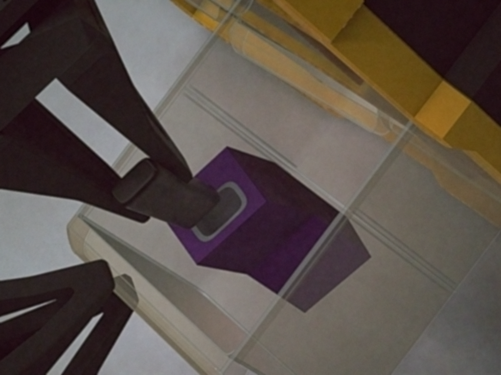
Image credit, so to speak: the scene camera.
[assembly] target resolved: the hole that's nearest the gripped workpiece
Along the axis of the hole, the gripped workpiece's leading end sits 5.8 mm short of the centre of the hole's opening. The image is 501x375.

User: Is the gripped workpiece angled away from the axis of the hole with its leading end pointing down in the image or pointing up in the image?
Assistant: down
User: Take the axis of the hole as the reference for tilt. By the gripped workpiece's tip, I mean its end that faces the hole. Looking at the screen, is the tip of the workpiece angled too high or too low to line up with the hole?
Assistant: Too low
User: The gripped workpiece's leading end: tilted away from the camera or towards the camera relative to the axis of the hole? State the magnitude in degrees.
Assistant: 4° away
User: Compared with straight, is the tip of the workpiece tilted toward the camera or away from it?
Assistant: The tip is tilted 4° away from the camera.
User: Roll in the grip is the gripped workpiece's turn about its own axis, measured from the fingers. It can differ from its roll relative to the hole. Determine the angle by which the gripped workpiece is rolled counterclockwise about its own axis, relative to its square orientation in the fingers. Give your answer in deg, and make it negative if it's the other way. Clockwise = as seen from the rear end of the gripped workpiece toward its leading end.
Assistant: 0
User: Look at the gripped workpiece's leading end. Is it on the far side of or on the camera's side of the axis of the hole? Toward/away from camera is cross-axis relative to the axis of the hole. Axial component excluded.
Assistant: far side
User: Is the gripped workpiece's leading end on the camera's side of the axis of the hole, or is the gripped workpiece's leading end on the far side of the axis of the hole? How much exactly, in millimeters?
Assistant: 4 mm to the far side
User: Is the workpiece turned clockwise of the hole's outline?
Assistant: No.
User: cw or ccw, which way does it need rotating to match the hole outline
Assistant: cw
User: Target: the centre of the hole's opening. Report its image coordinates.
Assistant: (217, 211)
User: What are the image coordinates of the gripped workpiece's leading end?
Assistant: (199, 207)
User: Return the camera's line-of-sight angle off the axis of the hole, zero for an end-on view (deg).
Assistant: 27
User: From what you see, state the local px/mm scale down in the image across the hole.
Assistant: 2.8
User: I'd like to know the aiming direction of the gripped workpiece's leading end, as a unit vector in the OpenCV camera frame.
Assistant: [0.34, 0.16, 0.93]
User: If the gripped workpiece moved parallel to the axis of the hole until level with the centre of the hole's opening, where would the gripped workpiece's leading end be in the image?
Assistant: (207, 209)
